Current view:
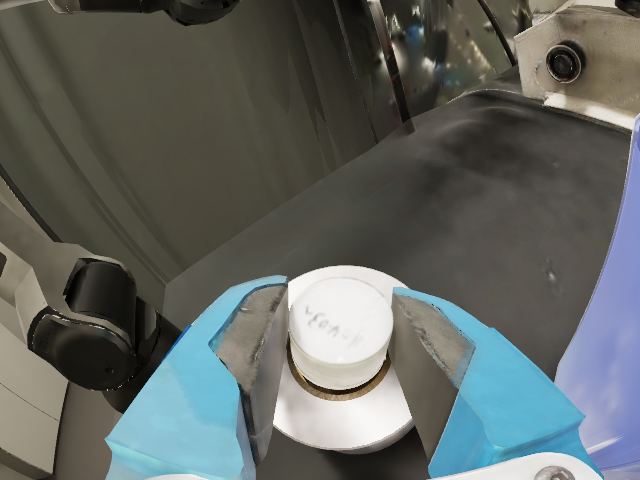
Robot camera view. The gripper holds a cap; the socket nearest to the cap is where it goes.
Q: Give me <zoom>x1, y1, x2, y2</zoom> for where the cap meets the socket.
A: <zoom>270, 240, 440, 410</zoom>
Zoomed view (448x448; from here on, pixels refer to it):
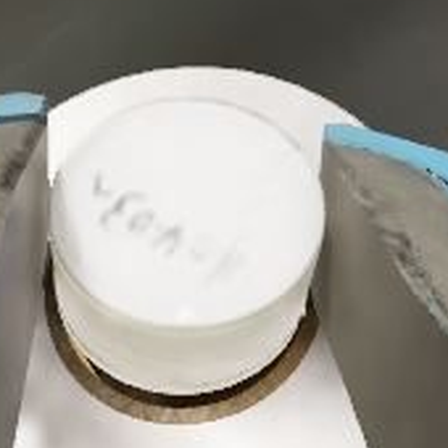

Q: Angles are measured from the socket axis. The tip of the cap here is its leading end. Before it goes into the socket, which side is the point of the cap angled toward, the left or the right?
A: It's angled toward the left.

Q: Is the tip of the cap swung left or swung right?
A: It's swung left.

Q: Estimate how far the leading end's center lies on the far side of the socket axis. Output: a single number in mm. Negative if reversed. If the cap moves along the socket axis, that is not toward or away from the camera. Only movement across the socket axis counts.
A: 0.1

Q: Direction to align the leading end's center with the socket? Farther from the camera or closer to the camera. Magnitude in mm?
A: 0.1 mm closer

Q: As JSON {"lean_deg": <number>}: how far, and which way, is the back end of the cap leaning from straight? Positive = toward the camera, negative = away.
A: {"lean_deg": -7}
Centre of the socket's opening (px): x=182, y=287
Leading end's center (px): x=181, y=276
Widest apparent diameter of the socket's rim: 247 px
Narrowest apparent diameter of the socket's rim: 229 px
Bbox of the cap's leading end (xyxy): [56, 175, 306, 394]
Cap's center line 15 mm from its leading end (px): x=184, y=230
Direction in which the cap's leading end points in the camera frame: [0.02, 0.73, 0.68]
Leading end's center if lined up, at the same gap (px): x=180, y=278
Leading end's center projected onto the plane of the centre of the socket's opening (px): x=184, y=285
